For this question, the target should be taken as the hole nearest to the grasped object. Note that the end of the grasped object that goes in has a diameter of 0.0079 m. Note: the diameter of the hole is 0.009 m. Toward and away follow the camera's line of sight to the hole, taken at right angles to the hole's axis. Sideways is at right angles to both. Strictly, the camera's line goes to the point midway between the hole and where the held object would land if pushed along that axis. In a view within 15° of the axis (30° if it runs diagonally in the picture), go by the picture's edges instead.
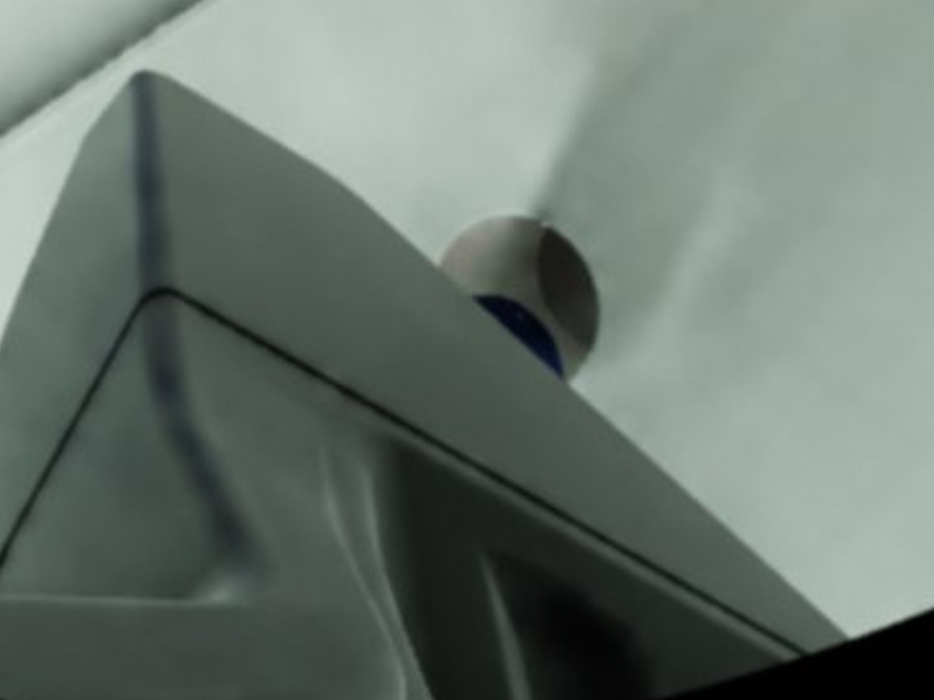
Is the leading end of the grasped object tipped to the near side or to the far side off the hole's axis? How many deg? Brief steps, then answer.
If it were straight, the grasped object would be seen about 26° from end-on
It's seen about 30° from end-on
Its tail end leans 30 - 26 = 4° to the far side, so its leading end points to the near side
So: near side, 4 degrees

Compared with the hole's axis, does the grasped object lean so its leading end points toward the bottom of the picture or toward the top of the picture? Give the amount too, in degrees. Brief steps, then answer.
Leading end at (493, 377)
10 mm back along its center line: (383, 388)
If it were straight, that would be at (403, 414)
The difference has a component of 30.8 px toward the top of the picture
At about 23.05 px/mm, that's 30.8 / 23.05 = 1.3 mm
Its tail end leans asin(1.3 / 10) = 7° that way, so its leading end points toward the bottom of the picture
So: down, 7 degrees
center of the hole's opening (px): (513, 305)
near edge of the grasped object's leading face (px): (562, 351)
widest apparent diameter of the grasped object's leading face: 168 px
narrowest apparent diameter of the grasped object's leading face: 140 px
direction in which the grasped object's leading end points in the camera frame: [0.58, 0.16, 0.80]
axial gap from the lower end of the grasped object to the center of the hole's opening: 5.1 mm
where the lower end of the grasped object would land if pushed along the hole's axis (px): (534, 360)
